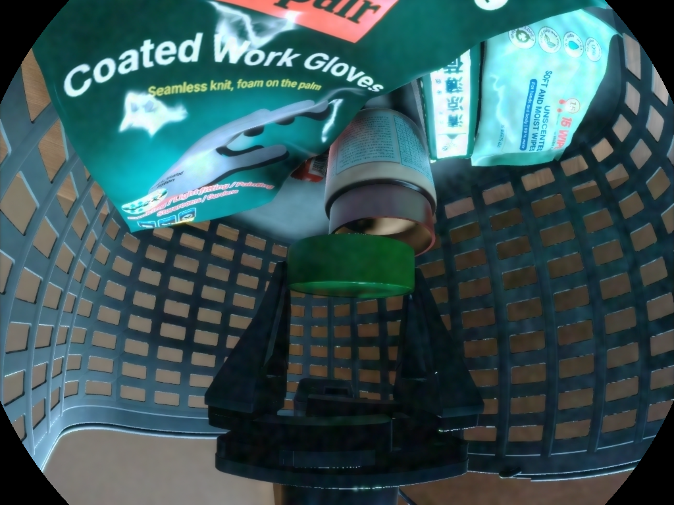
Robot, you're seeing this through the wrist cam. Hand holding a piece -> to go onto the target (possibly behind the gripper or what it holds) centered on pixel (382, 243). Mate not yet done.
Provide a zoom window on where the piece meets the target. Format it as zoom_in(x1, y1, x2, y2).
zoom_in(180, 80, 480, 380)
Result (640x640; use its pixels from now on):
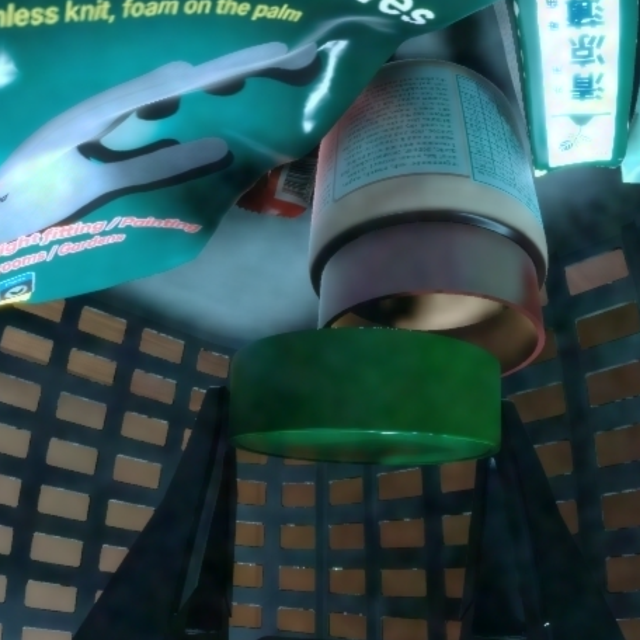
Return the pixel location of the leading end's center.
(366, 371)
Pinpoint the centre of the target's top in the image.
(431, 349)
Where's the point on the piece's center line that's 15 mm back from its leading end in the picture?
(364, 430)
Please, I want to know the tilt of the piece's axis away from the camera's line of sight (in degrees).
75
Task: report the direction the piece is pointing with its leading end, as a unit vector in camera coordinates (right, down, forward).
[0.04, -0.96, 0.27]
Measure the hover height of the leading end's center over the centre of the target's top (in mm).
6.7
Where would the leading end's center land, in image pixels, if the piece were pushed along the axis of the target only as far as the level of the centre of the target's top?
(366, 347)
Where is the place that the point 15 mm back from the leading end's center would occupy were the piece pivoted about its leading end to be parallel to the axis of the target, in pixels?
(364, 428)
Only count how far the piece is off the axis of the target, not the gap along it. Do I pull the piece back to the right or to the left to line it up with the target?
right
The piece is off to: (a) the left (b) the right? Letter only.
a
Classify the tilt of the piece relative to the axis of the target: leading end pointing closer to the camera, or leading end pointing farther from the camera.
Closer
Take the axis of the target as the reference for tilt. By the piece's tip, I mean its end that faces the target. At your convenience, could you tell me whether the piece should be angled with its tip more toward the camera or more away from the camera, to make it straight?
Away
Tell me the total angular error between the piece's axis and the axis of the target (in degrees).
7
